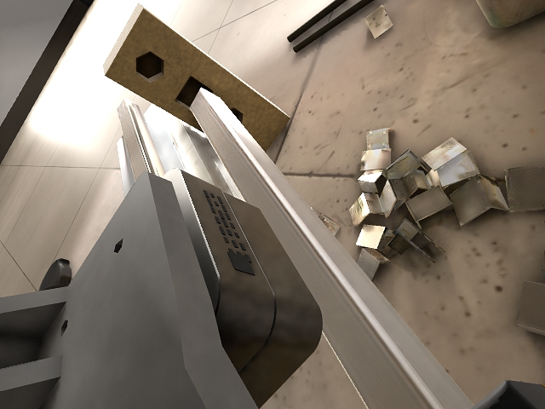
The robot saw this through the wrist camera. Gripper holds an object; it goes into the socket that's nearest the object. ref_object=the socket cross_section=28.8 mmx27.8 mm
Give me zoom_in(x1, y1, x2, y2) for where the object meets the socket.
zoom_in(150, 40, 260, 150)
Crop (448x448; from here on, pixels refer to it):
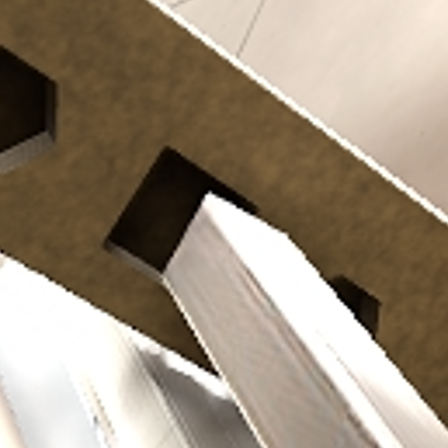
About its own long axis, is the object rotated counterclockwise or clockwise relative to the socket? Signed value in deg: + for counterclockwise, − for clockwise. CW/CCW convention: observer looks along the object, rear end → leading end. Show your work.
Across its leading end, its midline runs from (201,299) to (249,214)
Matched to the socket, that would run from (198,297) to (252,216)
So it's rolled about 5° counterclockwise
Final answer: 5
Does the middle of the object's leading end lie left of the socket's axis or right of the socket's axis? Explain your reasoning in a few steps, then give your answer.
Leading end at (225,257), socket at (181,227)
Gap along the axis ≈ 6.9 mm
Pushed straight in, it lands at (218,248)
Its miss has a component of 33.6 px right
Scale that way ≈ 4.07 px/mm
Offset = 33.6 / 4.07 = 8.3 mm
Final answer: Right
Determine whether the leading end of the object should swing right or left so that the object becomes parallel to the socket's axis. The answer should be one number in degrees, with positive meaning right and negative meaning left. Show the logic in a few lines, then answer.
Leading end at (225,257)
50 mm back along its center line: (278,333)
If it were straight, that would be at (284,333)
The difference has a component of 5.6 px left
At about 4.5 px/mm, that's 5.6 / 4.5 = 1.2 mm
Its rear end leans asin(1.2 / 50) = 1° that way, so its leading end points right
Final answer: -1
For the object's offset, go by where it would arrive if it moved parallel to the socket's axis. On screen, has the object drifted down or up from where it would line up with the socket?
Down
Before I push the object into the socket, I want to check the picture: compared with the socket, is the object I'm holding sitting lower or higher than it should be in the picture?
lower
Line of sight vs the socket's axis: 22°
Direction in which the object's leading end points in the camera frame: [-0.37, -0.54, 0.76]
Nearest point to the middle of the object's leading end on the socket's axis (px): (188,236)
